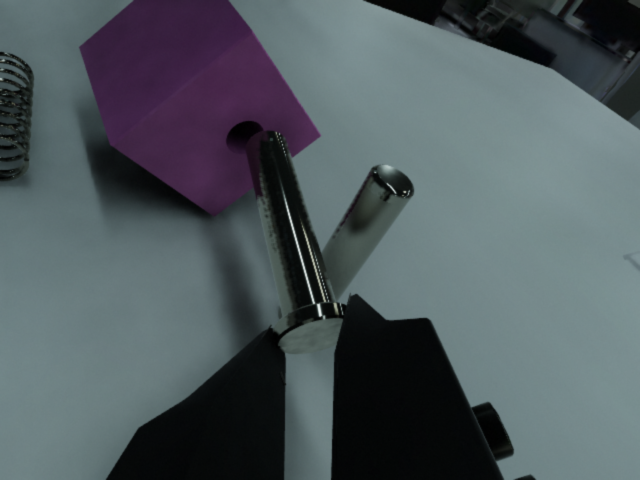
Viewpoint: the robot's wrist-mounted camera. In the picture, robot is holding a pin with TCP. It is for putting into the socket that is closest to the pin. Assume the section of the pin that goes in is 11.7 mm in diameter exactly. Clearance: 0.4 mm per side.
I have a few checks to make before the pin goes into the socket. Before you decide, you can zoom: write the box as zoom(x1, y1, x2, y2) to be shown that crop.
zoom(170, 70, 410, 310)
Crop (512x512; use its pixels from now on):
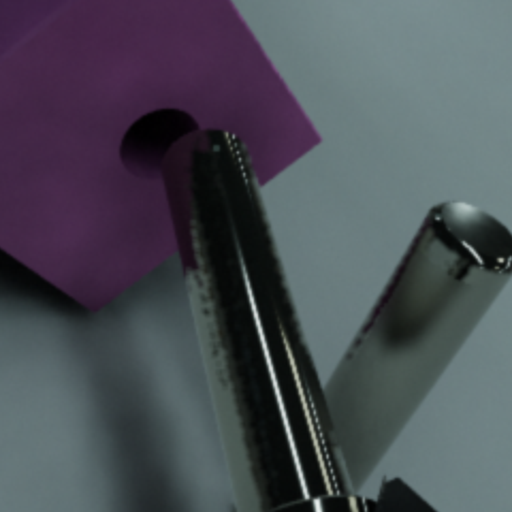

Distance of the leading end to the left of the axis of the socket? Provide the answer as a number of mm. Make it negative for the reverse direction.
-4.1

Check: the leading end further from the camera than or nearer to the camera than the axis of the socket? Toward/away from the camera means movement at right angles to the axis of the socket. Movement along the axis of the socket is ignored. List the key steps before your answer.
Leading end at (204,160), socket at (160,145)
Gap along the axis ≈ 14.0 mm
Pushed straight in, it lands at (165,98)
Its miss has a component of 36.8 px nearer to the camera
Scale that way ≈ 5.55 px/mm
Offset = 36.8 / 5.55 = 6.6 mm
Answer: Nearer

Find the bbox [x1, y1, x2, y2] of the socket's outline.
[120, 108, 200, 179]

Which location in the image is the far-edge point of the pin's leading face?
(221,189)

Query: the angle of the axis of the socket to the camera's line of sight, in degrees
42°

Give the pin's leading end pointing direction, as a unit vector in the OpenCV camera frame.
[-0.25, -0.79, 0.56]

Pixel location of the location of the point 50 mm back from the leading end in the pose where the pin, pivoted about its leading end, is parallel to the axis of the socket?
(393,457)

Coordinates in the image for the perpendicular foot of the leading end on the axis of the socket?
(197,206)
